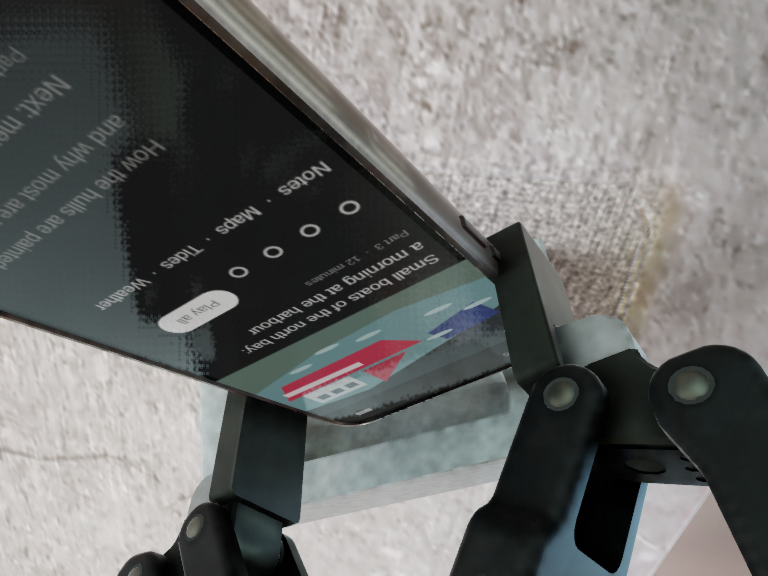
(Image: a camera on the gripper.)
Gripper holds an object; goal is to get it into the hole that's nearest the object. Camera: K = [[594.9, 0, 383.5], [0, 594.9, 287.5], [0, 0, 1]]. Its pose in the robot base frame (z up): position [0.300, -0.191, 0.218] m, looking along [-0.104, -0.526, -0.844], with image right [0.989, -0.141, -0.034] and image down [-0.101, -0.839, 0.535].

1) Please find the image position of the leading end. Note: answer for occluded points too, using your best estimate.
[450, 377]
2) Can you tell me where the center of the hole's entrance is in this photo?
[381, 417]
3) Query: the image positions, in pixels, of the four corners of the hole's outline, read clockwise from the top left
[264, 423], [501, 361], [514, 410], [267, 470]
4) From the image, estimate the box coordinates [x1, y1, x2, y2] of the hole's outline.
[264, 361, 514, 470]
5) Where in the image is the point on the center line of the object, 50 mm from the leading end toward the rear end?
[344, 318]
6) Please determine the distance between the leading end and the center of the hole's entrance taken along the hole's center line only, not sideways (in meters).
0.0078 m
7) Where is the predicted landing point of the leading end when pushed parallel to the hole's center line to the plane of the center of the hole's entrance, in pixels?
[456, 384]
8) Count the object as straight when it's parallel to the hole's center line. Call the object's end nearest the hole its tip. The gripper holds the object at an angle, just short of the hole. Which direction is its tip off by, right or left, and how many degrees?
Right, 15 degrees
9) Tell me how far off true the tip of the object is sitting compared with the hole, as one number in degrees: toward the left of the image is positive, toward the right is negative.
-15°
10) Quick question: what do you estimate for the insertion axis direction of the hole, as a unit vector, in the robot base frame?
[0.19, -0.83, -0.52]
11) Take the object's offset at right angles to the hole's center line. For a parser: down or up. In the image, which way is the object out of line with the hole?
up
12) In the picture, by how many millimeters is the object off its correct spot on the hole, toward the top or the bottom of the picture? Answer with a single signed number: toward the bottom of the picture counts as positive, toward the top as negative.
-8.2 mm
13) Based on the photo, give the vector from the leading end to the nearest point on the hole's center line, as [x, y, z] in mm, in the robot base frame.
[-23.5, -7.6, 3.6]
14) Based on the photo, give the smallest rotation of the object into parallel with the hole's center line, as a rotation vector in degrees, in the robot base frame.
[2, 8, -12]
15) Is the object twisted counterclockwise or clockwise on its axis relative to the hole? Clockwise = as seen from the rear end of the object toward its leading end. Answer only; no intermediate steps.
counterclockwise
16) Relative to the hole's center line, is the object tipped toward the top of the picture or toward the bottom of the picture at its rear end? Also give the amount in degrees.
up, 1 degree
